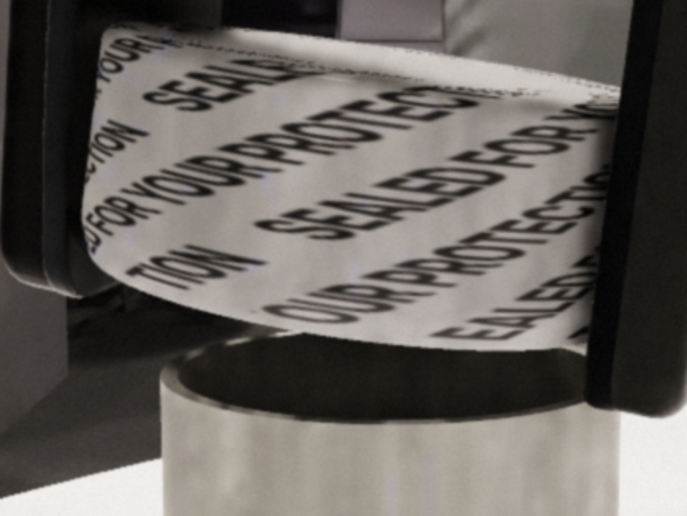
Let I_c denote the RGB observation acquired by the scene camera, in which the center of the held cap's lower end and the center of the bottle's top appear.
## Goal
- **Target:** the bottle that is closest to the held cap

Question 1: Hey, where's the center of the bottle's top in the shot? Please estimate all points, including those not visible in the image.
(391, 369)
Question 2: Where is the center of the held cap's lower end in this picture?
(356, 283)
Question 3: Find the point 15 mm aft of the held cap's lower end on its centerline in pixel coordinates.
(384, 76)
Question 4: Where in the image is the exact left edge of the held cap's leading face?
(86, 247)
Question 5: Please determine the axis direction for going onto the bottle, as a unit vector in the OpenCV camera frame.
[0.00, 0.99, 0.16]
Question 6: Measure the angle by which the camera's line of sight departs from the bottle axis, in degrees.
78 deg
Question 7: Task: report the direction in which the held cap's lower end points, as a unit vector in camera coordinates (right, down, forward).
[-0.14, 0.97, 0.18]
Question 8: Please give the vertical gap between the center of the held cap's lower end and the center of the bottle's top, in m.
0.0065 m
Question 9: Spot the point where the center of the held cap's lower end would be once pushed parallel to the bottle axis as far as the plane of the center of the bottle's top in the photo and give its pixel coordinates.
(356, 370)
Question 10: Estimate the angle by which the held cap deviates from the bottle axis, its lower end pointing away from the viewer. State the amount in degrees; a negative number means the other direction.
1
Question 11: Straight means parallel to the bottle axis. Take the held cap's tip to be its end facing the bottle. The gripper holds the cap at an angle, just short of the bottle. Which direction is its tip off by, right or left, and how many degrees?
Left, 8 degrees
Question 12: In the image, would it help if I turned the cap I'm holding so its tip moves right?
Yes
